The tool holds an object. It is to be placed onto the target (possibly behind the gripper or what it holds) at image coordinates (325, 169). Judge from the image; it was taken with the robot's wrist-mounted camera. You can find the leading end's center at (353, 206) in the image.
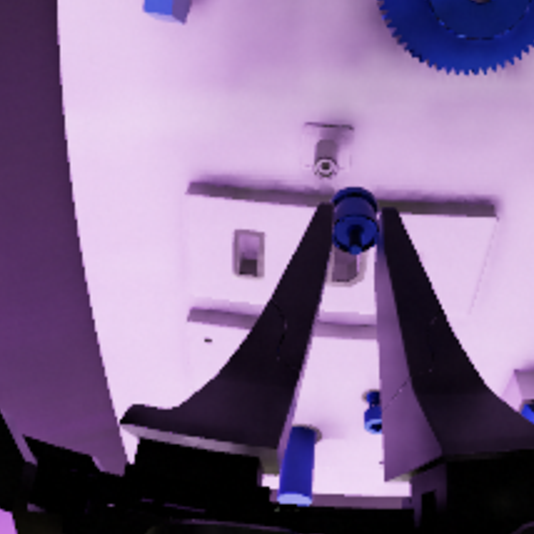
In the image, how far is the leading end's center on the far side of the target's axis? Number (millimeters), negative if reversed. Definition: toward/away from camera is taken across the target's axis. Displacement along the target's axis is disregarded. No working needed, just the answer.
2.5

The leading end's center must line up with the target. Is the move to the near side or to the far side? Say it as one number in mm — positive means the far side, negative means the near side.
-2.5

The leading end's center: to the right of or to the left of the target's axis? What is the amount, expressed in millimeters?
Right, 8.7 mm

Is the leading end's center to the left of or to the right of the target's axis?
Right
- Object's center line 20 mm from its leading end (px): (355, 245)
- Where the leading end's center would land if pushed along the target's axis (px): (352, 175)
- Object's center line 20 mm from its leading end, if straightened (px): (354, 245)
